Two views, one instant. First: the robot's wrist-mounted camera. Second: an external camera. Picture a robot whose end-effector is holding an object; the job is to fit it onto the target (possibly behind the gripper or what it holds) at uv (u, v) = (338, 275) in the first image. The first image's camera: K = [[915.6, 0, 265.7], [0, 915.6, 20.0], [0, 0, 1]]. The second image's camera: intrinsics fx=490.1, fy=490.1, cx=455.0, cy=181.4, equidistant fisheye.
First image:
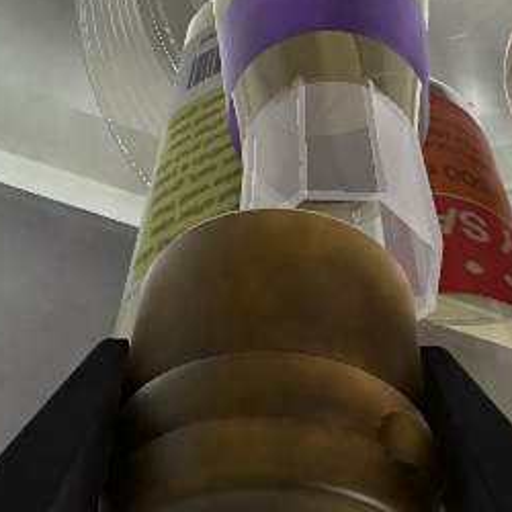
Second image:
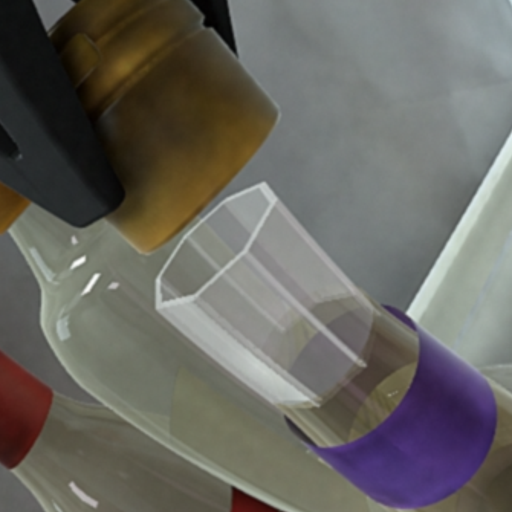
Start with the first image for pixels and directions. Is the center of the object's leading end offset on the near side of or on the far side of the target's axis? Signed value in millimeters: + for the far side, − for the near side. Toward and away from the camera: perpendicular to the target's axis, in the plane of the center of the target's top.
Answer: -1.0

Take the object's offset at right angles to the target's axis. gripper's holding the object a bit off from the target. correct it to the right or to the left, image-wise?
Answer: to the right

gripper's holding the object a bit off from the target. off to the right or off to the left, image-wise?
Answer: to the left

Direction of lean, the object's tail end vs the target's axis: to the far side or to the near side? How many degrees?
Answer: Far side, 6°

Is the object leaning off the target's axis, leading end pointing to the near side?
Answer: Yes

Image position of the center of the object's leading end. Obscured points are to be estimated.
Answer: [276, 305]

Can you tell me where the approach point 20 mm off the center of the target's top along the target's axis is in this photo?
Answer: [346, 395]

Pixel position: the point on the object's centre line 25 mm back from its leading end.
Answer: [270, 499]

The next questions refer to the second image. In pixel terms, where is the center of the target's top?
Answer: [210, 242]

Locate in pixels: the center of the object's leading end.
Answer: [209, 180]

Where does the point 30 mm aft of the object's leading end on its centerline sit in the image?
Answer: [92, 47]

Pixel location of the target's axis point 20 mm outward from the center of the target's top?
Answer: [129, 148]

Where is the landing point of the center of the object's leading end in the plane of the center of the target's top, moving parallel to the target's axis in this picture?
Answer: [233, 208]

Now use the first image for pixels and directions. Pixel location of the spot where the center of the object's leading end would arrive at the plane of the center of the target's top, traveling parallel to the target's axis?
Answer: [277, 269]
